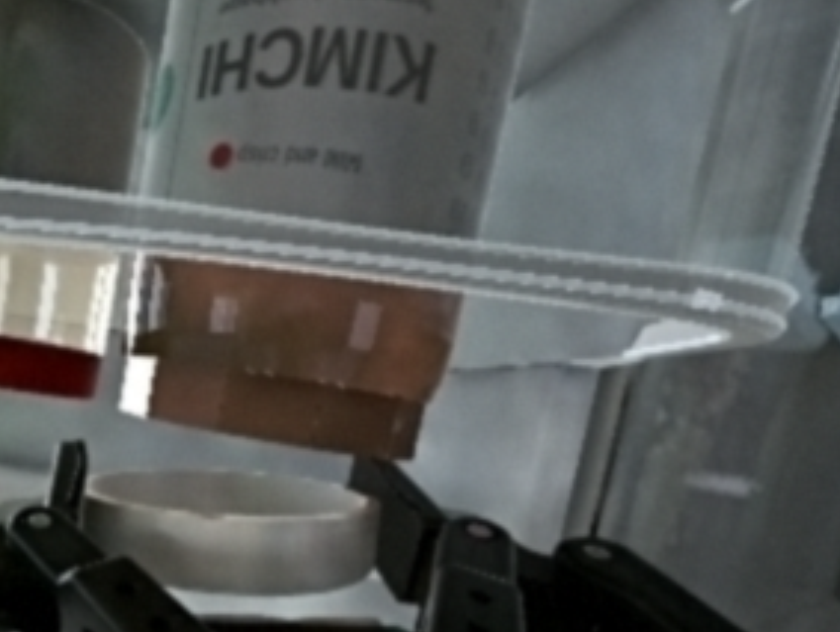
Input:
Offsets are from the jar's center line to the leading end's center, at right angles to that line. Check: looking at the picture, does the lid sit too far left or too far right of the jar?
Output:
Too far left

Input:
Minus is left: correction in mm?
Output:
6 mm

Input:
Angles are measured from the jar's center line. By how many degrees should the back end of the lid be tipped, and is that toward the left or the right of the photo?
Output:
7°, toward the left.
